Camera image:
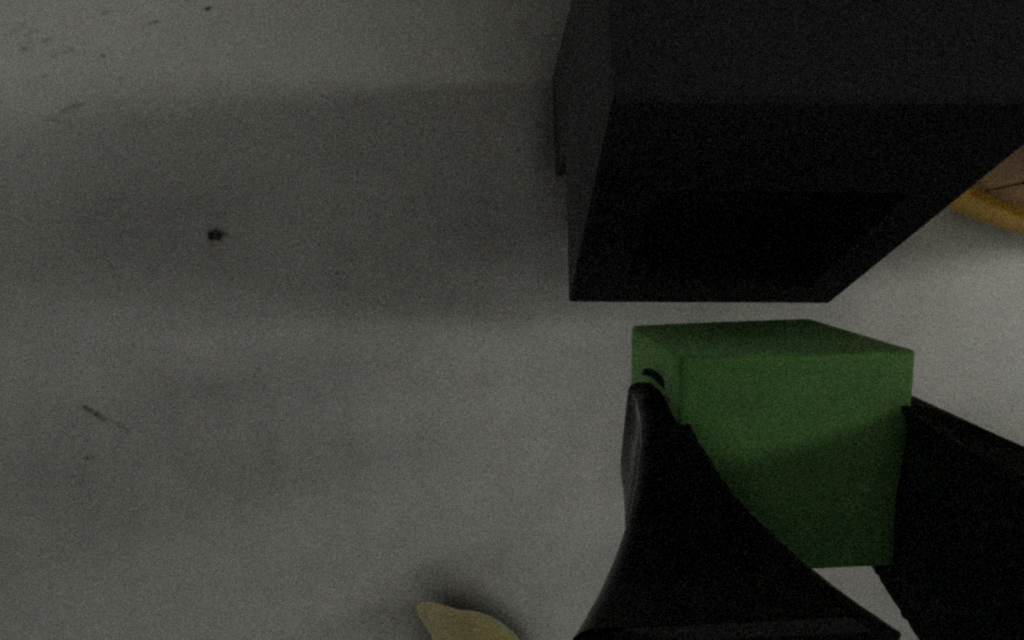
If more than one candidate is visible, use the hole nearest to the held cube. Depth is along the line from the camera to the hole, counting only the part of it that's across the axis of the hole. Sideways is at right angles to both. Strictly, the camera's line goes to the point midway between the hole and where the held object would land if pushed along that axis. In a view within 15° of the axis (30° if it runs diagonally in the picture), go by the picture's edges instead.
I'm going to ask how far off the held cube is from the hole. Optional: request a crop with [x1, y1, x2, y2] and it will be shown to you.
[560, 100, 1020, 560]
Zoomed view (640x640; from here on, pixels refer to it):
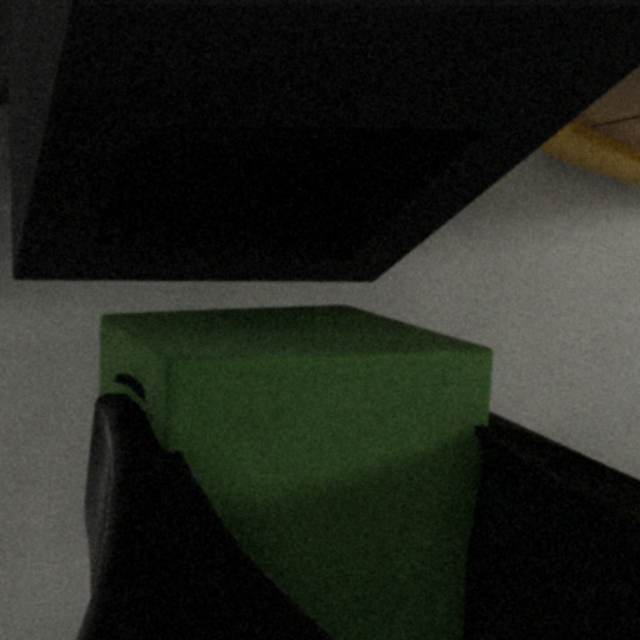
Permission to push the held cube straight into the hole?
No. Swing the held cube's back end 8° to the right and 26° toward the viewer, pivoting on its leading end. Then guide it straight in.
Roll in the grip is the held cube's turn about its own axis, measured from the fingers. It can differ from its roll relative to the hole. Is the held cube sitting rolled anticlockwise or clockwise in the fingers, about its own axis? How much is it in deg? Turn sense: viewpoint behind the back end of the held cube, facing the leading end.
0°
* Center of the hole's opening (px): (258, 202)
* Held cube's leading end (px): (271, 326)
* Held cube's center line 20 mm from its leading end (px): (267, 484)
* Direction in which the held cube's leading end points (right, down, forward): [-0.03, -0.99, -0.13]
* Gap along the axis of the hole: 16.4 mm
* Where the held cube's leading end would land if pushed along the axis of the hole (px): (256, 204)
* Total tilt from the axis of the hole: 27°
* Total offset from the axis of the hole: 0.6 mm
